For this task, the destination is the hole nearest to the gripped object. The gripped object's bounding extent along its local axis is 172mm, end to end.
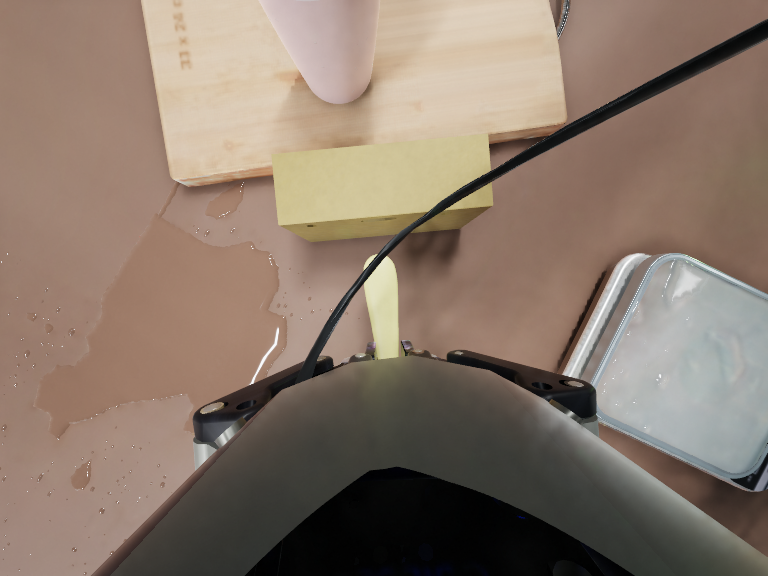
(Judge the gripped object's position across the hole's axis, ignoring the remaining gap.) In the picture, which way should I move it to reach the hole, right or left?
right

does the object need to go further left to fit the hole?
no

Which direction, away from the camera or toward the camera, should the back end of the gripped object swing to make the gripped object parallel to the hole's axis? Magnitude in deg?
Away, 1°

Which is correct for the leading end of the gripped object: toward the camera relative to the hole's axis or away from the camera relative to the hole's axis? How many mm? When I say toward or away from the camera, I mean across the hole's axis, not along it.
Can't tell exactly from this view: somewhere between 0 mm and 11 mm away. A closer look or another angle would help.
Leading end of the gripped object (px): x=377, y=254
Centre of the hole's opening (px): x=378, y=219
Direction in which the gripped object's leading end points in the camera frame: [-0.09, -1.00, -0.01]
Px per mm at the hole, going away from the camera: 0.4
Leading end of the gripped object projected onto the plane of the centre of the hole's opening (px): x=374, y=221
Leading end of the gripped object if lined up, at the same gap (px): x=381, y=253
